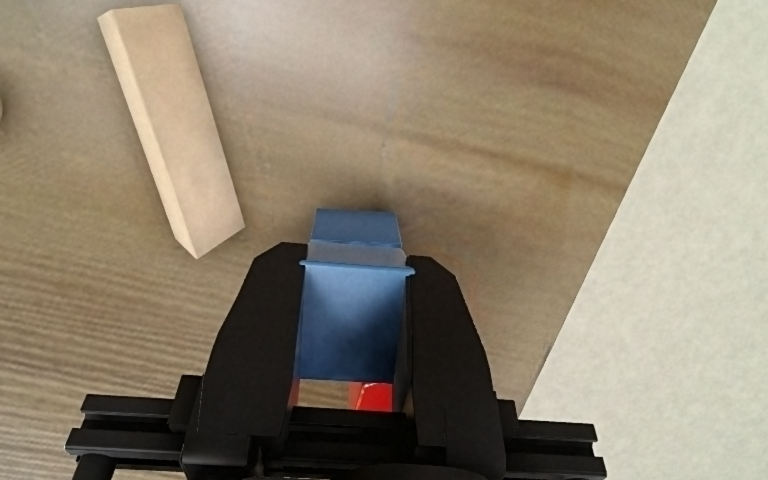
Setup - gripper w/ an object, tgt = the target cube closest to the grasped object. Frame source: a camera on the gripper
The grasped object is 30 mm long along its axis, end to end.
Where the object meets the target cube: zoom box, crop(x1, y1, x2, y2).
crop(200, 150, 480, 430)
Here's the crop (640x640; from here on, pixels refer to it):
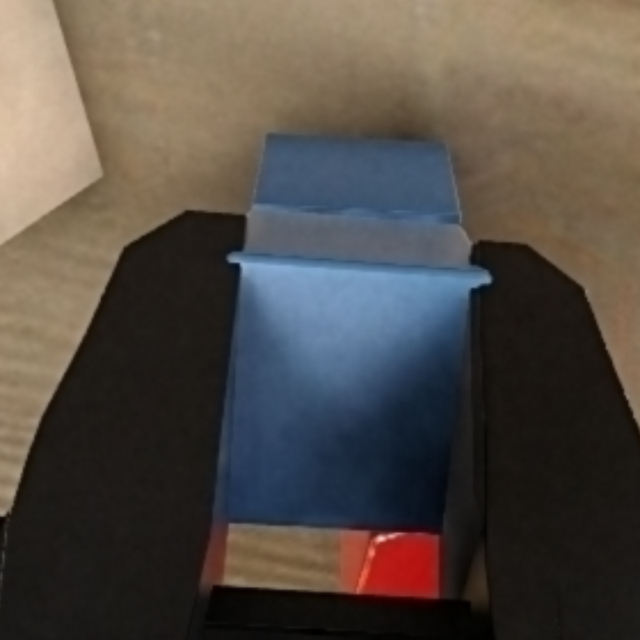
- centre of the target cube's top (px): (351, 304)
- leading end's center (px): (347, 326)
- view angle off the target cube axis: 28.4 deg
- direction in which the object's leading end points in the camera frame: [-0.07, -0.15, 0.99]
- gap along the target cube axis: 0.0183 m
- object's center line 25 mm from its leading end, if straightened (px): (345, 441)
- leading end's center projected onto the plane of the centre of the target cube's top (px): (348, 261)
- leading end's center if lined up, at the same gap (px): (350, 372)
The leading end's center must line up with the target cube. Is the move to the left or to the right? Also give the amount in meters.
right, 0.0005 m
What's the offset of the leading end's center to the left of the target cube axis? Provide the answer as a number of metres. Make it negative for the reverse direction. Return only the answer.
0.0005
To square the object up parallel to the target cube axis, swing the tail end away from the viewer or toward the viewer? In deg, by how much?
away, 15.1 deg
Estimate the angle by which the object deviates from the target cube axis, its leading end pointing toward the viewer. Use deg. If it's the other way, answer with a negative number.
-15.1
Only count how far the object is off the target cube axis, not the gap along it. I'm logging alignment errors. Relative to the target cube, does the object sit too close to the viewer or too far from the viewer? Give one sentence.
It sits too close to the viewer.
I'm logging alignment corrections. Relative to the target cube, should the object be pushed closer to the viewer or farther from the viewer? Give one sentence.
It should be pushed farther from the viewer.
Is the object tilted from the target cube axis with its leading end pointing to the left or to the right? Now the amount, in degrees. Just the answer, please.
left, 0.6 deg
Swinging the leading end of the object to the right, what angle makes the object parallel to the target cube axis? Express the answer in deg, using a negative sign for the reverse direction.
0.6
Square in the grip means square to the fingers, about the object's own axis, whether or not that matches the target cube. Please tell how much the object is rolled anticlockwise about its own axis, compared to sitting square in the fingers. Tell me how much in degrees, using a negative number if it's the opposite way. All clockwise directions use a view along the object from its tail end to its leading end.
0.2
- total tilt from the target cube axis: 15.1 deg
